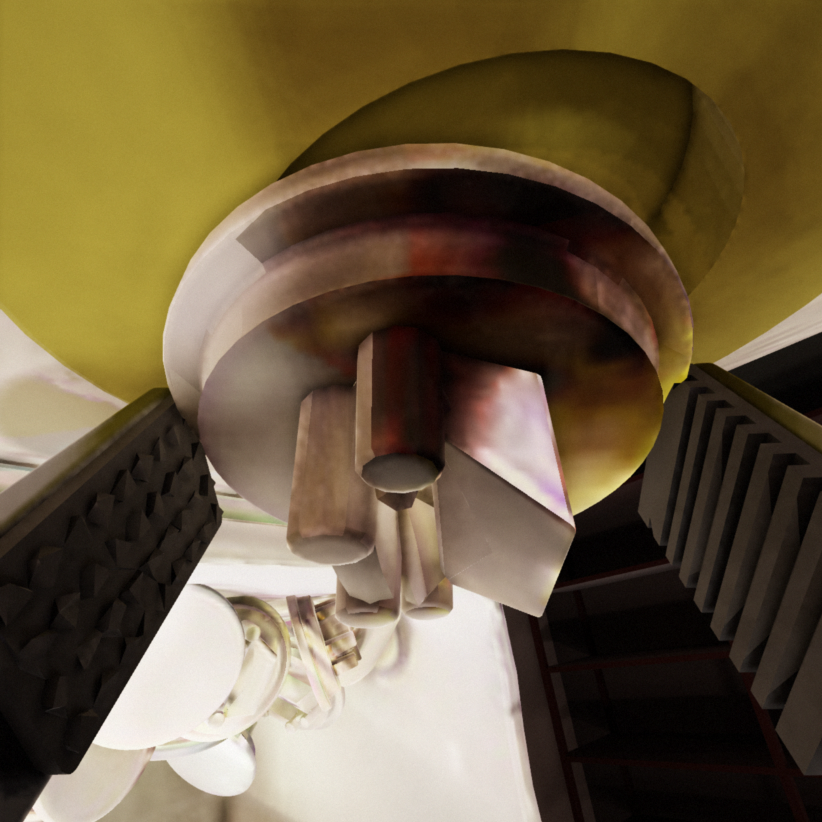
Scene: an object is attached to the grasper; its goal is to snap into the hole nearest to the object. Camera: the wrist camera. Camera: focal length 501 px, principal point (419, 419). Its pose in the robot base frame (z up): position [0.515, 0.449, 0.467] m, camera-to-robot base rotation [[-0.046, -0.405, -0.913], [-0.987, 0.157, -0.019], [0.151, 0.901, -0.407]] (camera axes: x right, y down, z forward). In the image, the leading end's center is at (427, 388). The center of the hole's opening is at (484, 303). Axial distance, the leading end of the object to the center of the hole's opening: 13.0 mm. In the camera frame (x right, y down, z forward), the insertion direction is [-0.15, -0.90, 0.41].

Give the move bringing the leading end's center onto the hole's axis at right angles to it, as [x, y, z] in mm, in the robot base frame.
[0.0, -10.9, 0.0]

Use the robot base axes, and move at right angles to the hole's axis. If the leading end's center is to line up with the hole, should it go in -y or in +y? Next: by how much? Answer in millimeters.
11 mm -y

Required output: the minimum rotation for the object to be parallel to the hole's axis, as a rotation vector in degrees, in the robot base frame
[7, -14, 0]

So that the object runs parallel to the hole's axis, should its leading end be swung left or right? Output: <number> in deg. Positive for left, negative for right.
+5

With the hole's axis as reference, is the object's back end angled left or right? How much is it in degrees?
5° left

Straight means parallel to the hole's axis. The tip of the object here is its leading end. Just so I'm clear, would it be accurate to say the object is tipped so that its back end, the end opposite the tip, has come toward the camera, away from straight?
Yes

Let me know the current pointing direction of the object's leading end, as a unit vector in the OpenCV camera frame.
[-0.02, -0.79, 0.61]

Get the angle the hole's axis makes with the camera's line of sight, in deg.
55

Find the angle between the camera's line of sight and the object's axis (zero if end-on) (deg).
49

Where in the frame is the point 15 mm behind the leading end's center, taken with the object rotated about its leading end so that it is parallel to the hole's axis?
(445, 489)

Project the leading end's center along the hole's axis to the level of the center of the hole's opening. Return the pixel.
(414, 314)
